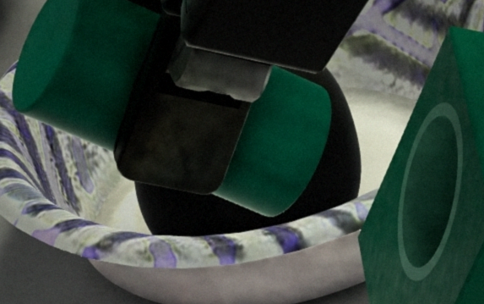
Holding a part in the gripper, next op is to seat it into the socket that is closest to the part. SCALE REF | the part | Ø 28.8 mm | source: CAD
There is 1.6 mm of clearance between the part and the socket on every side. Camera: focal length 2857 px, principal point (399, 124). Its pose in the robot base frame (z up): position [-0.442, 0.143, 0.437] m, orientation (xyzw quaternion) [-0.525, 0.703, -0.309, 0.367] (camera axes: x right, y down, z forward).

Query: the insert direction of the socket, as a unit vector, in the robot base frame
[0.00, -0.87, -0.49]
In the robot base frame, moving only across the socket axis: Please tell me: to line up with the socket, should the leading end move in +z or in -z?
-z
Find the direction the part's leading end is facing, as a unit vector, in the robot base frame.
[0.00, -0.73, -0.68]
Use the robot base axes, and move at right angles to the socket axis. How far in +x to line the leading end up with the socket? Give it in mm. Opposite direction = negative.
-0.2
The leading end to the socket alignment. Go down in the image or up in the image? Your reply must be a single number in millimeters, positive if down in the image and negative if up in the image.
3.2
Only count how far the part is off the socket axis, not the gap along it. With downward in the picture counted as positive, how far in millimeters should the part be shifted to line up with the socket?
+3.2 mm
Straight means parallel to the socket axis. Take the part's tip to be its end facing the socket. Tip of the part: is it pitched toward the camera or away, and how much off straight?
Away, 7°
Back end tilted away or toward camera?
toward
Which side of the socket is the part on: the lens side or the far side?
the lens side
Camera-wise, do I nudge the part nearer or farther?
farther
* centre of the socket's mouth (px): (429, 191)
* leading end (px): (295, 151)
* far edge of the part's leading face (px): (269, 145)
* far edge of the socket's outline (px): (405, 187)
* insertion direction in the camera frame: [0.94, 0.17, 0.31]
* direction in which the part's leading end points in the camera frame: [0.84, 0.37, 0.40]
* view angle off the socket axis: 71°
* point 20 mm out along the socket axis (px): (339, 175)
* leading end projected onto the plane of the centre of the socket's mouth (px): (434, 176)
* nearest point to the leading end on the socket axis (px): (290, 166)
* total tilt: 14°
